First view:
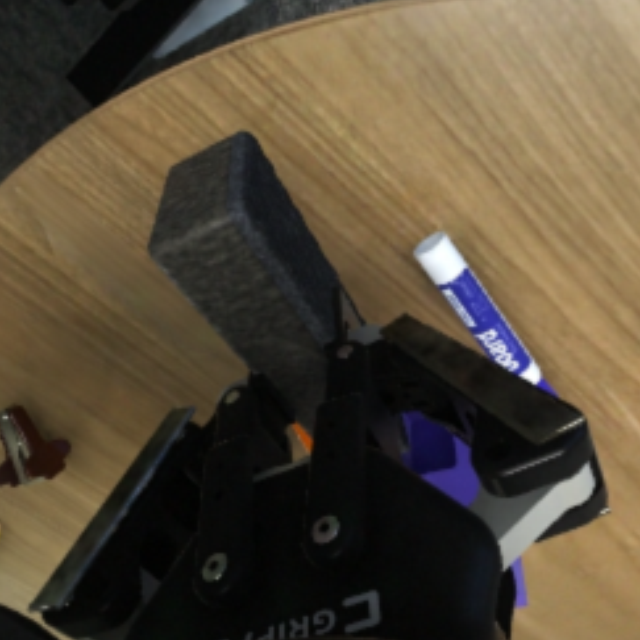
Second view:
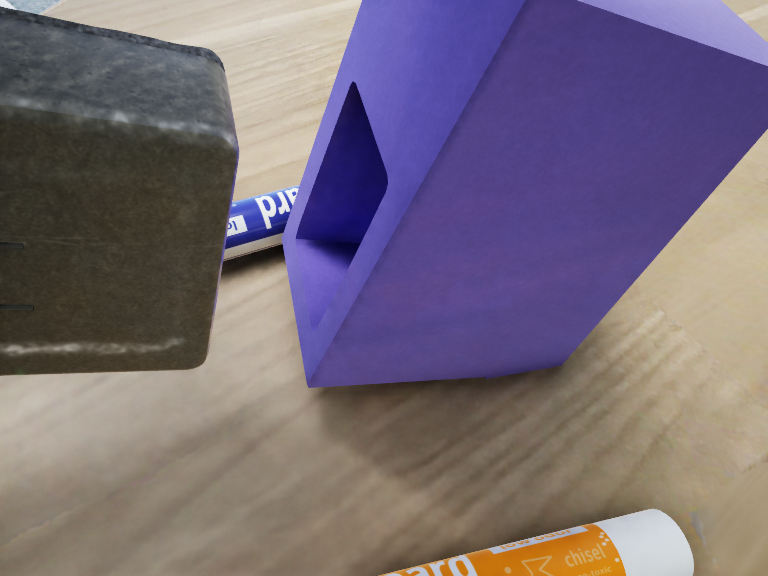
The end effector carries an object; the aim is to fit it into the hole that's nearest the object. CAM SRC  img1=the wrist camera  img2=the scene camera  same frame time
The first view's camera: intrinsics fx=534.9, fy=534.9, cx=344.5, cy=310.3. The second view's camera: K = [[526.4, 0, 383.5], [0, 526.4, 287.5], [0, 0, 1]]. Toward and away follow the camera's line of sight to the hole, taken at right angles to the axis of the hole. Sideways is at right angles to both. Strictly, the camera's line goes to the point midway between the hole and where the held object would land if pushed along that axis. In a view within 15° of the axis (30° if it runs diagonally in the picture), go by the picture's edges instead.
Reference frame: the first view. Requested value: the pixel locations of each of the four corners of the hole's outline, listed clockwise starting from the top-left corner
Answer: (384, 385), (445, 369), (458, 467), (386, 480)
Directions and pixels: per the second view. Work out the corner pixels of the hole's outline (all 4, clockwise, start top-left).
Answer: (353, 75), (390, 185), (313, 337), (294, 237)
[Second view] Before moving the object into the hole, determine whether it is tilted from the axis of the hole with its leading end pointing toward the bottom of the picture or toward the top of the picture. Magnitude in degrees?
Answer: 0°
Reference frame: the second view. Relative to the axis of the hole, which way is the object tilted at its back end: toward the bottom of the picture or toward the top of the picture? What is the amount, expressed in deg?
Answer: 0°
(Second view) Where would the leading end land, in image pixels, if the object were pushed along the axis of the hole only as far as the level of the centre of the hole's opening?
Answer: (357, 231)
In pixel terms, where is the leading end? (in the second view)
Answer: (216, 221)
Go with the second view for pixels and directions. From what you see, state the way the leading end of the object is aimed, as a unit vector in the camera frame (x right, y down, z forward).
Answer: [0.91, 0.03, 0.41]
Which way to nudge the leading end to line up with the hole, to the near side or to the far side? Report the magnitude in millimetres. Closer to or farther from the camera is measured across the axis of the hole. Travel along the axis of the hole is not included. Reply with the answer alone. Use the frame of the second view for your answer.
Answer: far side, 16 mm
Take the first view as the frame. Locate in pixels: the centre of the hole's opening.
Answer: (417, 422)
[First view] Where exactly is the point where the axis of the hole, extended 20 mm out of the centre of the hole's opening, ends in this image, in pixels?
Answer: (402, 399)
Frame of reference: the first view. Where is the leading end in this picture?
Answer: (368, 416)
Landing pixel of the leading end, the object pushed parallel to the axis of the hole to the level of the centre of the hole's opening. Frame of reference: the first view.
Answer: (392, 446)
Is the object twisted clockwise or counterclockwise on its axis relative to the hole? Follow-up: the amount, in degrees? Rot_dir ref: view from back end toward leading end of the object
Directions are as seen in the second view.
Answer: counterclockwise, 10°
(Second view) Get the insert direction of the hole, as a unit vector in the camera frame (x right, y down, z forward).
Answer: [0.90, 0.02, 0.43]
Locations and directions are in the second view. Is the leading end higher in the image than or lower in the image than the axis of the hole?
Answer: lower
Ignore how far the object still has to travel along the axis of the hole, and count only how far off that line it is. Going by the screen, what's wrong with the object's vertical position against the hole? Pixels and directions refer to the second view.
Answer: It's low
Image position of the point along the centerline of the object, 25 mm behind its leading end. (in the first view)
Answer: (345, 382)
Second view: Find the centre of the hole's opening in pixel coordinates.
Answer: (331, 217)
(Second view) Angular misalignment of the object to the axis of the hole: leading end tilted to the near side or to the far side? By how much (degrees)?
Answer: near side, 1°
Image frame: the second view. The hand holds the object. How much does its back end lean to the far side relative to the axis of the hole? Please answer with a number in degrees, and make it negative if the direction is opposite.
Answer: +1
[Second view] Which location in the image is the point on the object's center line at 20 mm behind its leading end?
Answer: (90, 211)
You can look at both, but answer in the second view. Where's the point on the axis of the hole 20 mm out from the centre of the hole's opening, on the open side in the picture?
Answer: (243, 209)
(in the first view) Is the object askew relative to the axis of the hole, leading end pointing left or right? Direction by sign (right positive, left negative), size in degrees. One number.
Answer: -1
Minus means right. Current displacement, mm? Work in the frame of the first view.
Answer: 16 mm
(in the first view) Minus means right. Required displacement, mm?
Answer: -16 mm
